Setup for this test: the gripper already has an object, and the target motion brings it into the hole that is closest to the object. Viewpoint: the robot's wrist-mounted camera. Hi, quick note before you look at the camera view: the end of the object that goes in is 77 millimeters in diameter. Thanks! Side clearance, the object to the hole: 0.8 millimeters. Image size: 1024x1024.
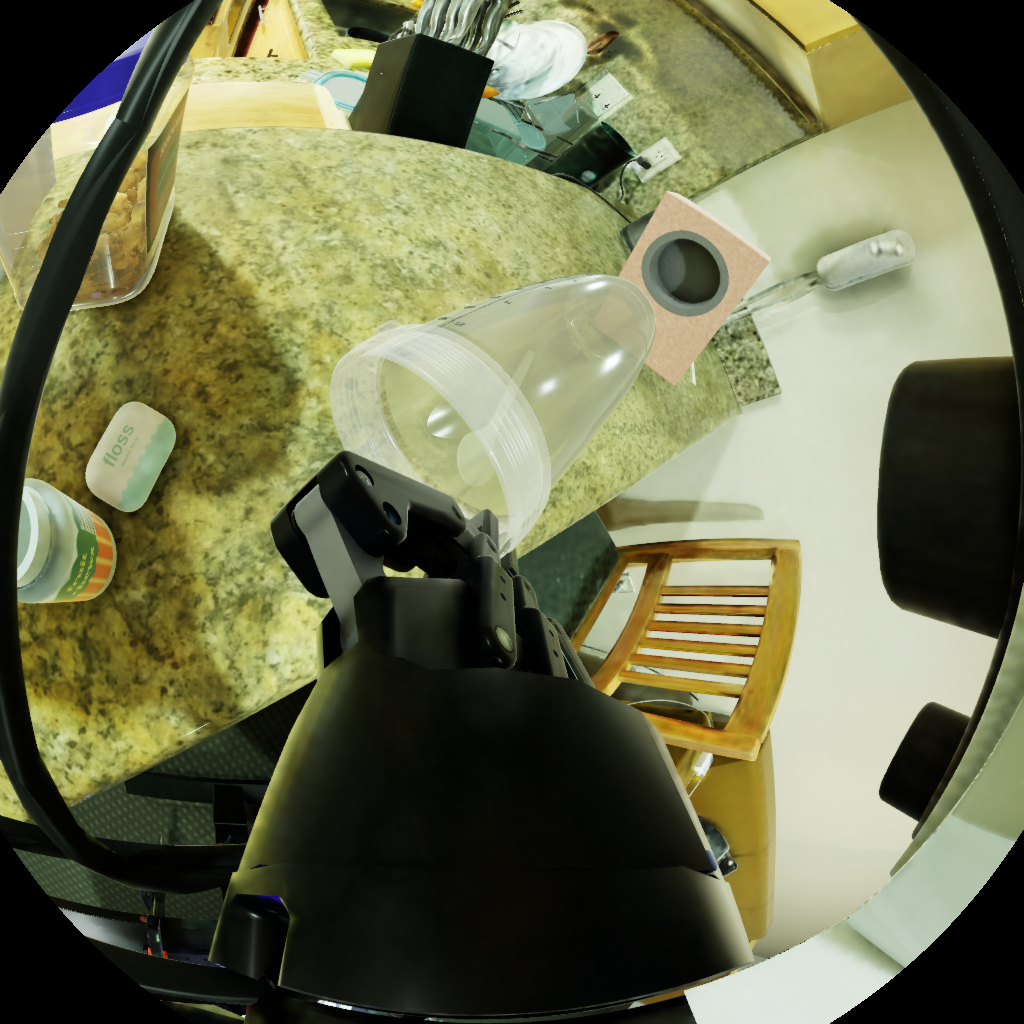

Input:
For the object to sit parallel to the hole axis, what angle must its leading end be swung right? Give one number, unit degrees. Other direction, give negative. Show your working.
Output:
Leading end at (612, 319)
50 mm back along its center line: (579, 341)
If it were straight, that would be at (581, 339)
The difference has a component of 2.0 px left
At about 1.54 px/mm, that's 2.0 / 1.54 = 1.3 mm
Its tail end leans asin(1.3 / 50) = 1° that way, so its leading end points right
So: -1

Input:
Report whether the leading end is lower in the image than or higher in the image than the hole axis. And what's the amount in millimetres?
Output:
Lower, 8.2 mm

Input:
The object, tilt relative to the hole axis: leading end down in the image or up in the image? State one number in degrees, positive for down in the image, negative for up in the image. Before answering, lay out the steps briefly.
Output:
Leading end at (612, 319)
50 mm back along its center line: (579, 341)
If it were straight, that would be at (581, 339)
The difference has a component of 2.8 px down in the image
At about 1.5 px/mm, that's 2.8 / 1.5 = 1.9 mm
Its tail end leans asin(1.9 / 50) = 2° that way, so its leading end points up in the image
So: -2

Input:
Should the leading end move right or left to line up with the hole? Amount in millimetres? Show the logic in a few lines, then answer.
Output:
Leading end at (612, 319), hole at (684, 274)
Gap along the axis ≈ 193.1 mm
Pushed straight in, it lands at (677, 279)
Its miss has a component of 5.5 px left
Scale that way ≈ 0.91 px/mm
Offset = 5.5 / 0.91 = 6.0 mm
So: Right, 6.0 mm

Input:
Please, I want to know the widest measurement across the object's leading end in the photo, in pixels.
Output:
92 px

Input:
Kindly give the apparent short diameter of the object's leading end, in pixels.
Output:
78 px

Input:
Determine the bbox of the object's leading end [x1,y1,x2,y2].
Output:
[572, 275, 656, 361]

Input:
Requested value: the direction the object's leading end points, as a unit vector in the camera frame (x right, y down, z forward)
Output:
[0.58, -0.61, 0.54]
